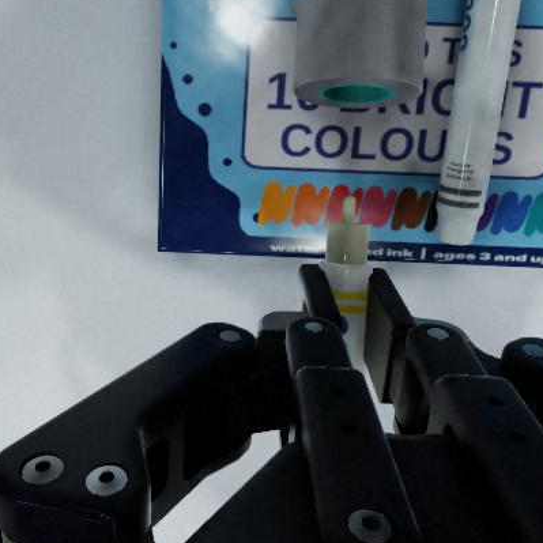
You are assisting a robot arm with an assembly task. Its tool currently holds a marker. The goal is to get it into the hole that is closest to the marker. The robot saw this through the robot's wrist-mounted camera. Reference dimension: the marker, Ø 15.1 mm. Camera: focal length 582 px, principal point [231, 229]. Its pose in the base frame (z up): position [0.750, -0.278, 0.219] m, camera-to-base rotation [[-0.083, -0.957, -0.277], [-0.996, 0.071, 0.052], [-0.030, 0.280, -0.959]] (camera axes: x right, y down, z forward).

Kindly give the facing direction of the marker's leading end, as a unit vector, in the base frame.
[0.97, -0.13, -0.22]
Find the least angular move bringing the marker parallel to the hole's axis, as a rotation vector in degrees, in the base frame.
[1, 4, 0]
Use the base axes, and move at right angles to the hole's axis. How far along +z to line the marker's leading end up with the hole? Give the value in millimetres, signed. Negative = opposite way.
3.1
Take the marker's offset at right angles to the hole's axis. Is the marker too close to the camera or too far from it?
Too far
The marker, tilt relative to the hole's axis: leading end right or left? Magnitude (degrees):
Right, 1°
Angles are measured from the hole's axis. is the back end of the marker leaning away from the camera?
yes
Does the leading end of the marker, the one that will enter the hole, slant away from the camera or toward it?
toward
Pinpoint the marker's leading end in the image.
[350, 195]
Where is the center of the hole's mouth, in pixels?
[356, 94]
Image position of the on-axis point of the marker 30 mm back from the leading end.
[343, 301]
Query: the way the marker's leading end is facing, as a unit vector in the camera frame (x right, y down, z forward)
[0.05, -1.00, -0.06]
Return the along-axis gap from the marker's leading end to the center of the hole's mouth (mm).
27.6 mm
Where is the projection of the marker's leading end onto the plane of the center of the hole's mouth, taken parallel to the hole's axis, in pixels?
[355, 97]
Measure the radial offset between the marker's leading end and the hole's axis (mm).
3.3 mm
